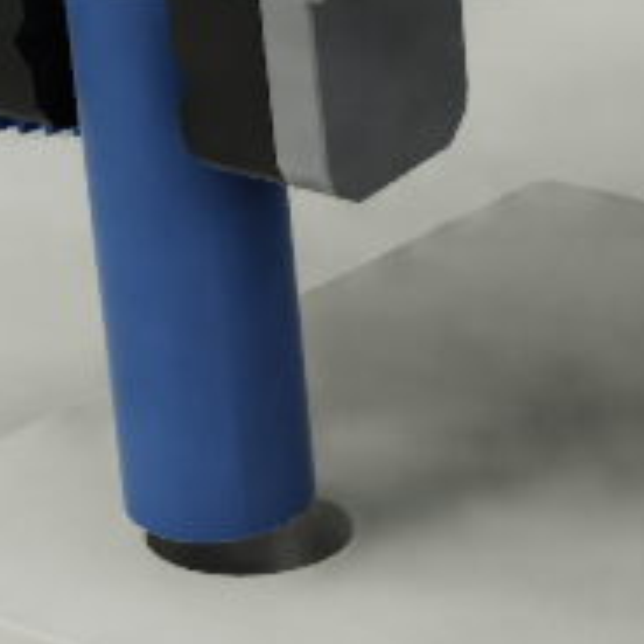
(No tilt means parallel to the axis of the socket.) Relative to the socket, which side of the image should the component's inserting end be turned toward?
Left
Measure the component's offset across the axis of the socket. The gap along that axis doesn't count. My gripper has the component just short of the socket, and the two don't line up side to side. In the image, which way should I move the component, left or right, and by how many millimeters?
Right, 2.3 mm
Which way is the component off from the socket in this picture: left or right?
left
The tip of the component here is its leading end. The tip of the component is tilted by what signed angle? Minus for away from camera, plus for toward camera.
-3.9°
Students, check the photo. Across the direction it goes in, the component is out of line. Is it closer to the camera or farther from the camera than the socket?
Closer
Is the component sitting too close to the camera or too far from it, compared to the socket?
Too close
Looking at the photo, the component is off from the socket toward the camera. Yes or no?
Yes
